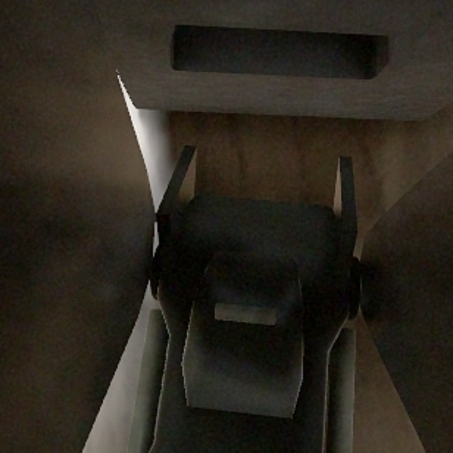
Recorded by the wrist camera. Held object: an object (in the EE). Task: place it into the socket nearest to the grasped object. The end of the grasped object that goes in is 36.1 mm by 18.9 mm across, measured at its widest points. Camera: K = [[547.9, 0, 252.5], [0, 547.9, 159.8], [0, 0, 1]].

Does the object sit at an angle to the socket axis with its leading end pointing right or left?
Right
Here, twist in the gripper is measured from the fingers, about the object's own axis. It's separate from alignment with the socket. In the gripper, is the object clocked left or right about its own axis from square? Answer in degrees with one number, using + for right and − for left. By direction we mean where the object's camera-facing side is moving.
-9
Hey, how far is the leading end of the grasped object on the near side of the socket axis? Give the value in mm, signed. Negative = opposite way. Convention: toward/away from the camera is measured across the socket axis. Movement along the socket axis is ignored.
-11
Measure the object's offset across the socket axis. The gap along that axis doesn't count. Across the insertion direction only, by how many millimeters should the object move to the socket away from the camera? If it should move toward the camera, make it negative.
-11 mm
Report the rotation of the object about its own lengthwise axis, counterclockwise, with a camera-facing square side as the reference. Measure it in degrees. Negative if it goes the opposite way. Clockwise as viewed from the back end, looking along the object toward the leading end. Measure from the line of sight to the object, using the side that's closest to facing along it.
5
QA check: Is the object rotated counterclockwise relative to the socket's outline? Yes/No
Yes
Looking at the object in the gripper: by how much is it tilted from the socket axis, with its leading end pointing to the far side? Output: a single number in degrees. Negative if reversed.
9
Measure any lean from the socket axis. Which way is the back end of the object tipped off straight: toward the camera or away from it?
The back end is tipped toward the camera.
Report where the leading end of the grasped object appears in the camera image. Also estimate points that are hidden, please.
(267, 150)
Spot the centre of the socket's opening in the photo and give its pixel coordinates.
(280, 55)
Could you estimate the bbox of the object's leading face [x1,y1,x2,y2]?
[183, 143, 352, 157]
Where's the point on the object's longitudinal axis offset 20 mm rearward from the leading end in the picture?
(256, 258)
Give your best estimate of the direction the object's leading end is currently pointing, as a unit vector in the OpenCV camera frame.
[0.10, -0.94, 0.33]
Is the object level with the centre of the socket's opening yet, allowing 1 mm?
No
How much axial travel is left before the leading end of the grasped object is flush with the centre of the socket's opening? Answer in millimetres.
14 mm
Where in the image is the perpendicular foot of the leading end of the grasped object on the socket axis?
(279, 137)
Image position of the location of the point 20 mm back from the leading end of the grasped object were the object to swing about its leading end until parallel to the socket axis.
(265, 260)
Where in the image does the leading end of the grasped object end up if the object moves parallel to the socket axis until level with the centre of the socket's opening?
(268, 77)
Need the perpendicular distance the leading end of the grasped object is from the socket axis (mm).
12
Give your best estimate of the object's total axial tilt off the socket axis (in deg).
10
